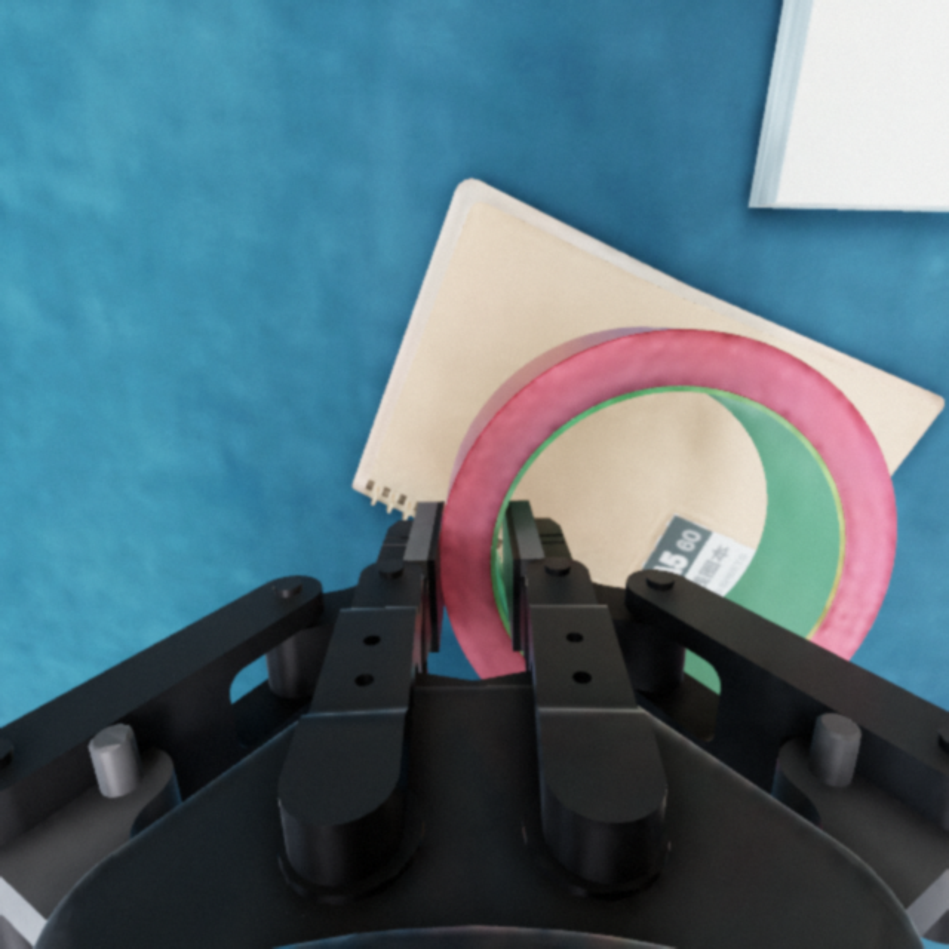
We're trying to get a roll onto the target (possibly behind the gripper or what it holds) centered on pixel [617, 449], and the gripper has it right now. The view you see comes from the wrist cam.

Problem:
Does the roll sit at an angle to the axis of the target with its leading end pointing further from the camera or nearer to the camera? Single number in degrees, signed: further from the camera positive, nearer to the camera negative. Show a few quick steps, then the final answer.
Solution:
Leading end at (628, 514)
30 mm back along its center line: (659, 553)
If it were straight, that would be at (637, 566)
The difference has a component of 9.5 px nearer to the camera
At about 3.71 px/mm, that's 9.5 / 3.71 = 2.6 mm
Its back end leans asin(2.6 / 30) = 5° that way, so its leading end points further from the camera
Final answer: +5
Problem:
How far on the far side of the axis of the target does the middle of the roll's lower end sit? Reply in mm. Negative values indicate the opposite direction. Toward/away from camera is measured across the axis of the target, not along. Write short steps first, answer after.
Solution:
Leading end at (628, 514), target at (617, 449)
Gap along the axis ≈ 99.6 mm
Pushed straight on, it lands at (614, 417)
Its miss has a component of 32.6 px nearer to the camera
Scale that way ≈ 2.18 px/mm
Offset = 32.6 / 2.18 = 15.0 mm
Final answer: -15.0
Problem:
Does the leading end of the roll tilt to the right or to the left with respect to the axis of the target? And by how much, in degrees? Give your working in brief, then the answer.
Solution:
Leading end at (628, 514)
30 mm back along its center line: (659, 553)
If it were straight, that would be at (637, 566)
The difference has a component of 24.1 px to the right
At about 4.34 px/mm, that's 24.1 / 4.34 = 5.6 mm
Its back end leans asin(5.6 / 30) = 11° that way, so its leading end points to the left
Final answer: 11° left
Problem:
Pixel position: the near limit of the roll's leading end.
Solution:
(598, 331)
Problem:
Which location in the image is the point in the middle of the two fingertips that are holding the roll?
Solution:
(475, 546)
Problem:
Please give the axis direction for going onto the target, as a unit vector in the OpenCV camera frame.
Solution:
[0.17, -0.36, 0.92]
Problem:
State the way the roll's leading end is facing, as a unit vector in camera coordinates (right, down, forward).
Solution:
[0.00, -0.25, 0.97]
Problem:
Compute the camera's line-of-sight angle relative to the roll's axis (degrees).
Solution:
23
